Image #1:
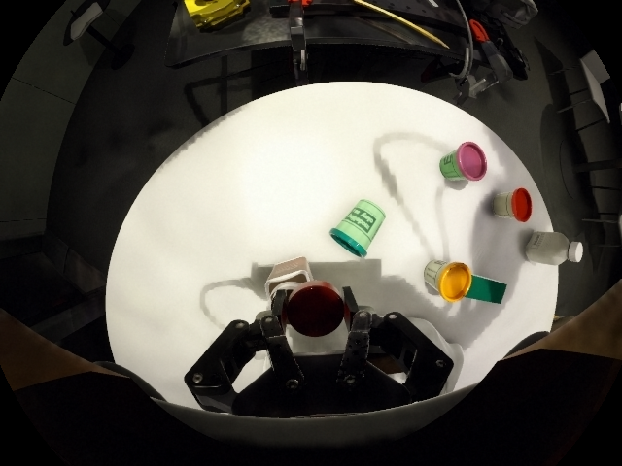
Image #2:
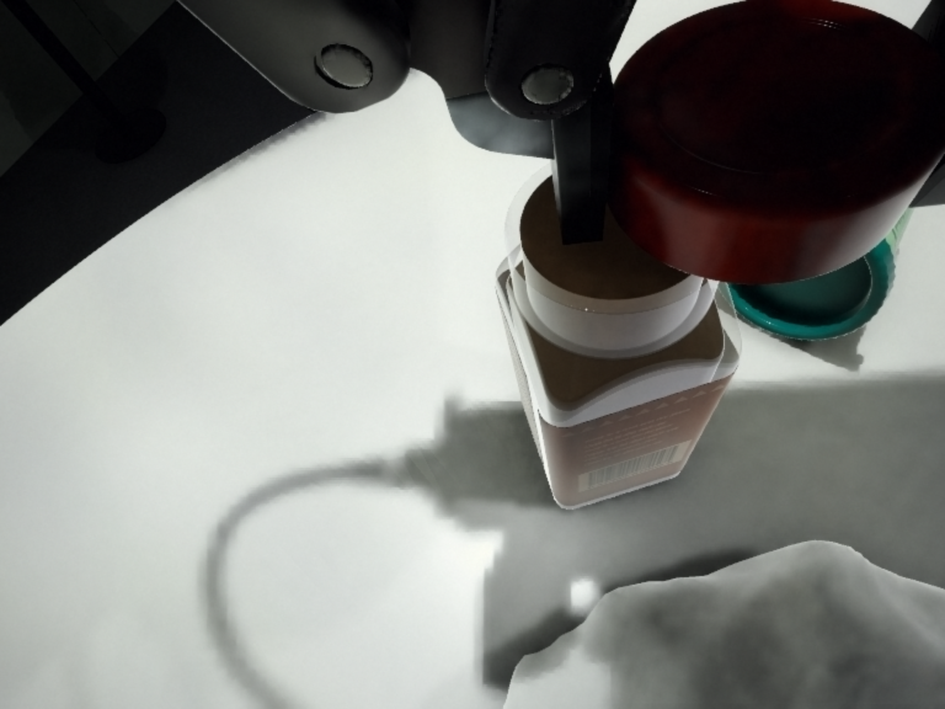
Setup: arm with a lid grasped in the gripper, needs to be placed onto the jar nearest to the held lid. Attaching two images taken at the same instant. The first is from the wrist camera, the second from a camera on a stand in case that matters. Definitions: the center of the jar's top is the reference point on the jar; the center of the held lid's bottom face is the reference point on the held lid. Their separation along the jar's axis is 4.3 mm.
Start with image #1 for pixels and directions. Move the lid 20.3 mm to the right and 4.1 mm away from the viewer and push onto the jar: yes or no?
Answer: No. That move goes the wrong way. Shift the lid 20.3 mm to the left and 4.1 mm away from the viewer. Then slide it straight on.
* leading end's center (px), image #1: (315, 305)
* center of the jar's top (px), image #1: (290, 307)
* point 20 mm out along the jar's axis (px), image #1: (289, 318)
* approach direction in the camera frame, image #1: [-0.03, -0.08, 1.00]
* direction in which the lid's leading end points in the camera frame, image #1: [-0.02, -0.10, 1.00]
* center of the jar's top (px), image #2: (615, 219)
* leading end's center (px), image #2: (745, 172)
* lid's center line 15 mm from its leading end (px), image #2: (772, 90)
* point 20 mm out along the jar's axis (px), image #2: (622, 120)
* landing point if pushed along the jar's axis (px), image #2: (738, 192)
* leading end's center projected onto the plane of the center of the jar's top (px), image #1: (314, 303)
